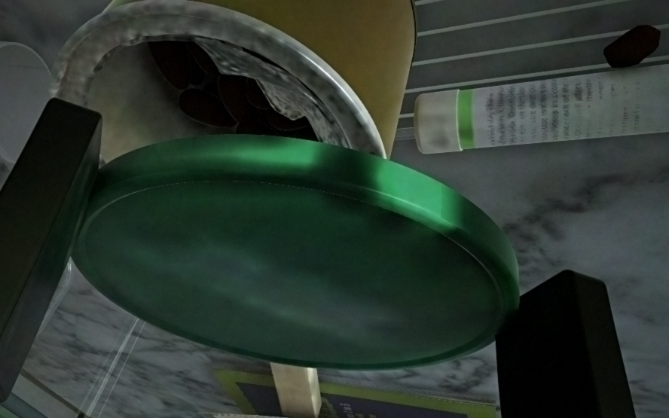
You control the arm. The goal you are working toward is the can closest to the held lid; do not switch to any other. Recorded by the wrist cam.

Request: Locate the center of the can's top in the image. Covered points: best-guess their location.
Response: (212, 172)
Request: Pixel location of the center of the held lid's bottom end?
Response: (289, 274)
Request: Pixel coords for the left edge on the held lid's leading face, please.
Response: (73, 218)
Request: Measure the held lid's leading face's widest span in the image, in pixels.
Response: 446 px
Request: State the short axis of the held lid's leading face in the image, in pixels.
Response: 203 px
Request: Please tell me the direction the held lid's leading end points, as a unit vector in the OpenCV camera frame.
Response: [0.16, -0.87, 0.47]
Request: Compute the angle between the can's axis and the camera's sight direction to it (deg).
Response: 50°
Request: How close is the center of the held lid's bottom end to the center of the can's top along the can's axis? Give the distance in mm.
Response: 28 mm
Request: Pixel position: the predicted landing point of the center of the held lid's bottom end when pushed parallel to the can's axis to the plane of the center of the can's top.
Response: (320, 179)
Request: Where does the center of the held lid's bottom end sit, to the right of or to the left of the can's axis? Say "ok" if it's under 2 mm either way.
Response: Right
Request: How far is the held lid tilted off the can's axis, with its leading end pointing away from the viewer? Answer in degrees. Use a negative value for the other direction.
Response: -7
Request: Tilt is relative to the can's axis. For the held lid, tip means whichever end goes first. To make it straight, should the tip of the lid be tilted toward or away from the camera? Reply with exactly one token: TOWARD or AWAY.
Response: AWAY
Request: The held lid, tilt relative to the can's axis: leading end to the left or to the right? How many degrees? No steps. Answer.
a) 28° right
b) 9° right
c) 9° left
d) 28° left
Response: c
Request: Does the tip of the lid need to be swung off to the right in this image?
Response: Yes.
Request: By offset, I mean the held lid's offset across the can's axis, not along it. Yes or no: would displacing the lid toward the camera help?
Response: No
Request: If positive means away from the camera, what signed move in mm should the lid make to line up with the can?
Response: +13 mm
